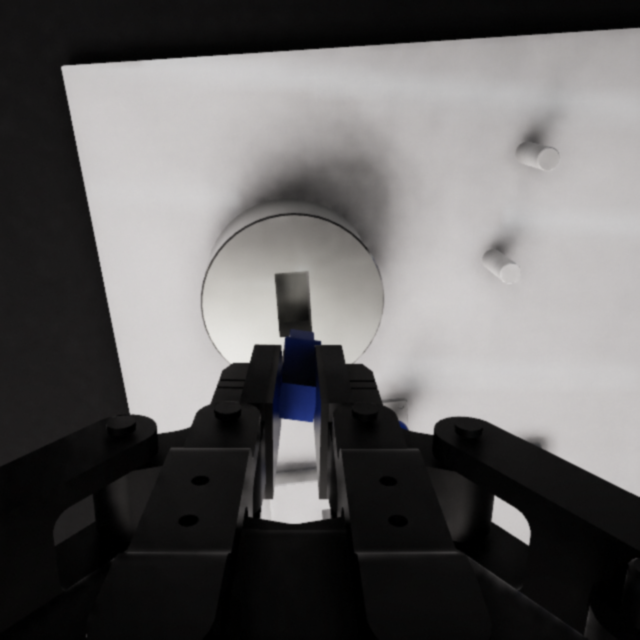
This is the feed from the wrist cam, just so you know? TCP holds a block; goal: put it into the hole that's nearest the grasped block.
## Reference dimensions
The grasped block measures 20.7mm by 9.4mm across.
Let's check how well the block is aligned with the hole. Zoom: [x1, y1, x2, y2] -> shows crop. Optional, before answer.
[220, 210, 440, 430]
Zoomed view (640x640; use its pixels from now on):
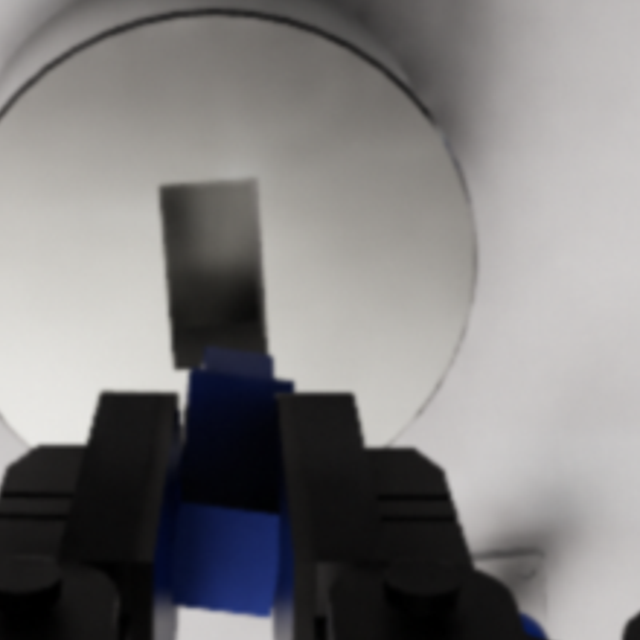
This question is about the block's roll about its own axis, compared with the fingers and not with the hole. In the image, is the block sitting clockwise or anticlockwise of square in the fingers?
clockwise
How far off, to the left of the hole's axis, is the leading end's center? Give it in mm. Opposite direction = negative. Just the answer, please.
2
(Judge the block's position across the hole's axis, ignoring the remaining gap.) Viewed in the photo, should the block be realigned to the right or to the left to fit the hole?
Right
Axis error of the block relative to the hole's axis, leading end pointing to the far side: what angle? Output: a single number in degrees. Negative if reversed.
2
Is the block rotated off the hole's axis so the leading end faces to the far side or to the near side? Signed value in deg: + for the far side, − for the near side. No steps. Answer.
2
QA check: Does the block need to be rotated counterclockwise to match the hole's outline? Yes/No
Yes
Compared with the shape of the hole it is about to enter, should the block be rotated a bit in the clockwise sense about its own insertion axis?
No
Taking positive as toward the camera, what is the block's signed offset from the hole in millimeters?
-4 mm
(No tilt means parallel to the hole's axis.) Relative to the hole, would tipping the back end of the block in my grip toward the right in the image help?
Yes
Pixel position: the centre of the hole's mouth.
(214, 276)
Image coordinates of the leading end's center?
(225, 437)
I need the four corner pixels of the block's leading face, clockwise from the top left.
(205, 345), (273, 355), (244, 526), (178, 517)
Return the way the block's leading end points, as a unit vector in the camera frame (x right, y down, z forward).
[-0.04, -0.33, 0.94]
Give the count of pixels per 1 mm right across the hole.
8.9
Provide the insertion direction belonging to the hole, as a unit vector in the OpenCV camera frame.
[-0.10, -0.36, 0.93]
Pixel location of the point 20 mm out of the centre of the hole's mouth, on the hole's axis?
(226, 341)
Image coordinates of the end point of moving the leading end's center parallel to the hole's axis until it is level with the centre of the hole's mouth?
(206, 309)
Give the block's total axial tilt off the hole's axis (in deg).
4°
